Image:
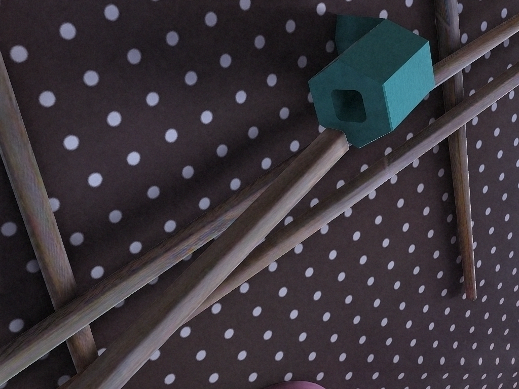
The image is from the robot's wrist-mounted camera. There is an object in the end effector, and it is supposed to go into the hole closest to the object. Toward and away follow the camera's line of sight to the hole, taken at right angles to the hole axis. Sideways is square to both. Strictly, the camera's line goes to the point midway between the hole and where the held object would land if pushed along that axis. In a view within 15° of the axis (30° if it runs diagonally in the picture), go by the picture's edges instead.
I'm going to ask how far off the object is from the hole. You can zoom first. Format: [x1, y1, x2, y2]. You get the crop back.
[240, 40, 420, 220]
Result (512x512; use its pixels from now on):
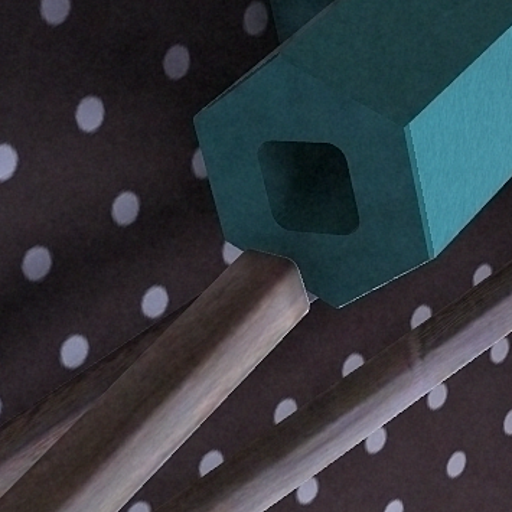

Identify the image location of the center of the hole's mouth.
[308, 188]

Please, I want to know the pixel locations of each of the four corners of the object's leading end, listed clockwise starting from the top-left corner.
[243, 243], [298, 257], [315, 312], [261, 297]

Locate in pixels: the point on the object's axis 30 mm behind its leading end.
[66, 494]

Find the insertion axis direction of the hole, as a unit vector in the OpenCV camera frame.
[0.61, -0.57, 0.56]

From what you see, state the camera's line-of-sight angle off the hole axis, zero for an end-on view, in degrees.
44°

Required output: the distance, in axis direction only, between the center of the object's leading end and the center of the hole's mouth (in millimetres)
11 mm

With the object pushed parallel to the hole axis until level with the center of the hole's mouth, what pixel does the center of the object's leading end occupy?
[341, 217]

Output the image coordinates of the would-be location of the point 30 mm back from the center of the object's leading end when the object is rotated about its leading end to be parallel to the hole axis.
[84, 467]

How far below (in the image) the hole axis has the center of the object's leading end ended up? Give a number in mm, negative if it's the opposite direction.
4

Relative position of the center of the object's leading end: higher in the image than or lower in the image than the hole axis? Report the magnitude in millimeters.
lower, 4 mm

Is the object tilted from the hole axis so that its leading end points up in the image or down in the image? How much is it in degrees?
up, 1°

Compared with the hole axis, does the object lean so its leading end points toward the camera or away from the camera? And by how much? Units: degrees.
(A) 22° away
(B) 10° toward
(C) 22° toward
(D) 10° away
B

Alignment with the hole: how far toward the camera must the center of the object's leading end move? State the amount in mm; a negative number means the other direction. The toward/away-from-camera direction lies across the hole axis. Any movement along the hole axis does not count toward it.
0

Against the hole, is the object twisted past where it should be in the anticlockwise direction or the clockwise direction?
clockwise

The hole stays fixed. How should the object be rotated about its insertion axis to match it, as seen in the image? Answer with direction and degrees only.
counterclockwise 3 degrees

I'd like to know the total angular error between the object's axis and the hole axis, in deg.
11°
